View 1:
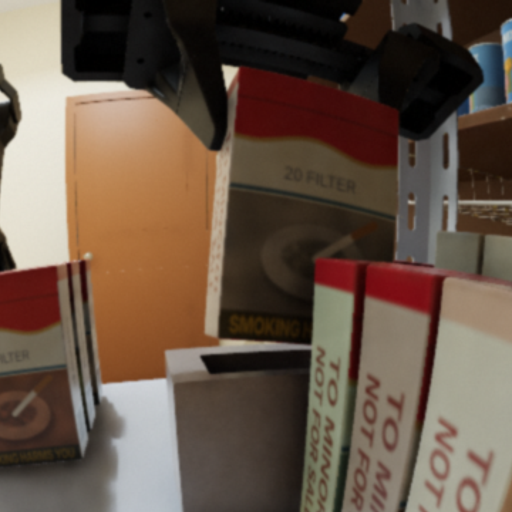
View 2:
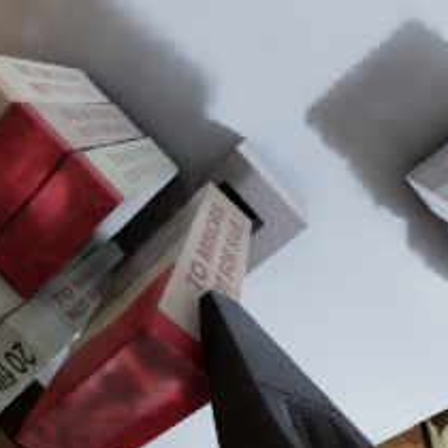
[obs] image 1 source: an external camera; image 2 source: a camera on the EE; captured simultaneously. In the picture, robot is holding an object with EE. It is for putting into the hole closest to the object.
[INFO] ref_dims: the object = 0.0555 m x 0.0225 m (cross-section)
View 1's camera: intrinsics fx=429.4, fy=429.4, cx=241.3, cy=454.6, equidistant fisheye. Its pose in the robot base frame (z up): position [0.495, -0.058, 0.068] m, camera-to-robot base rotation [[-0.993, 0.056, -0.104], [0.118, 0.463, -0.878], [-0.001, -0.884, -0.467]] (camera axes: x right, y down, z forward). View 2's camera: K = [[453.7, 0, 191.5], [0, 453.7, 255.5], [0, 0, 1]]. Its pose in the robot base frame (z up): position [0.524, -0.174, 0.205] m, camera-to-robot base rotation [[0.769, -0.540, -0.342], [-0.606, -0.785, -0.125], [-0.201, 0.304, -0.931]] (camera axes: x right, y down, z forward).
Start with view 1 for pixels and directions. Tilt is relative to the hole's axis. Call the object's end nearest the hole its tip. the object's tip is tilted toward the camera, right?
yes

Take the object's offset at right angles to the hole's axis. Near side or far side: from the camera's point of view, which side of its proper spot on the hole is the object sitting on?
Near side

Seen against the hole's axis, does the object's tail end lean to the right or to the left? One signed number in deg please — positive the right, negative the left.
3.0

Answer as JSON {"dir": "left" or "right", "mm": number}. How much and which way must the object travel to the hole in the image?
{"dir": "left", "mm": 2.0}

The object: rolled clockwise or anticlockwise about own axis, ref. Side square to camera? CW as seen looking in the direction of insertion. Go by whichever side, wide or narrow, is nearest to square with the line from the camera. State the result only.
Anticlockwise
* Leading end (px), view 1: [294, 342]
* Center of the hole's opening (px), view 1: [288, 358]
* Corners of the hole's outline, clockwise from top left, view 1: [199, 355], [348, 348], [378, 365], [209, 374]
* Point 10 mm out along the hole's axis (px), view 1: [289, 329]
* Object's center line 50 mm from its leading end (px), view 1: [306, 193]
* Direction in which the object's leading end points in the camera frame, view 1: [-0.07, 0.95, 0.31]
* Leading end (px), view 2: [182, 246]
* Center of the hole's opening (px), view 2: [193, 247]
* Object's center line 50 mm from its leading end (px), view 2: [150, 321]
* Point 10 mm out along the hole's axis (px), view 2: [188, 254]
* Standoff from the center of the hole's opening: 0.66 cm
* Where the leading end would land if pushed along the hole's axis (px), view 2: [186, 241]
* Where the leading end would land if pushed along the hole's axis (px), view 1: [294, 361]
